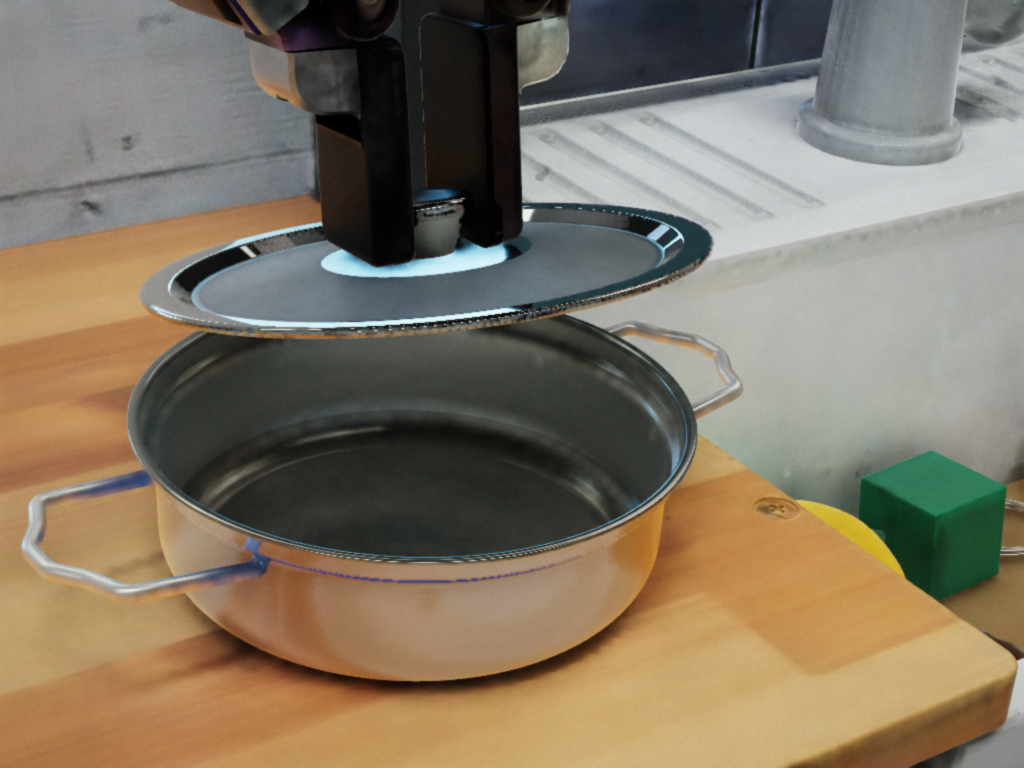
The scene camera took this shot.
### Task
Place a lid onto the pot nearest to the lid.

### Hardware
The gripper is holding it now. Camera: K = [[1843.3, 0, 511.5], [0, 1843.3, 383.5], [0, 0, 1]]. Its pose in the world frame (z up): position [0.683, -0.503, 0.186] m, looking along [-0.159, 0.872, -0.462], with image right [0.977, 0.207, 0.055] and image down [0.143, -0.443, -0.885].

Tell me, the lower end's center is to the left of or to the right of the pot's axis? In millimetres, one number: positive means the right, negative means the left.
+1.5
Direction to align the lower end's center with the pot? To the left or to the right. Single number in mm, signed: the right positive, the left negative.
-1.5
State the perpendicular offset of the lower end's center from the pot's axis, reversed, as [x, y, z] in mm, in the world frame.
[-0.1, -5.8, 0.0]
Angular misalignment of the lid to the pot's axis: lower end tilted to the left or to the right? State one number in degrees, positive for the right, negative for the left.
+7
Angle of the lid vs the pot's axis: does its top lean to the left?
yes
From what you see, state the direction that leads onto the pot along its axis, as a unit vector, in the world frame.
[0.00, 0.00, -1.00]
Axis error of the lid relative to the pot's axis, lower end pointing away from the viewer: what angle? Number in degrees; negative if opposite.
-12
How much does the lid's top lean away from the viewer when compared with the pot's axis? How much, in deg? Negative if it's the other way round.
+12
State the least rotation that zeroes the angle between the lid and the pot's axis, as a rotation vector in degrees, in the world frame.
[10, 10, 0]
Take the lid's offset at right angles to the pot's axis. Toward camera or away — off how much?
5.7 mm away from the camera.
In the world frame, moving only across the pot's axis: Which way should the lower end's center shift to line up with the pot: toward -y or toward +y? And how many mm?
-y, 5.8 mm
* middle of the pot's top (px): (414, 406)
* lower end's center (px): (428, 274)
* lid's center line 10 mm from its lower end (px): (422, 217)
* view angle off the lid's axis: 78°
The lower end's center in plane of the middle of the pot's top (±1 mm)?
no
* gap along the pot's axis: 23.2 mm
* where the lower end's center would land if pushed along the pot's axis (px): (423, 392)
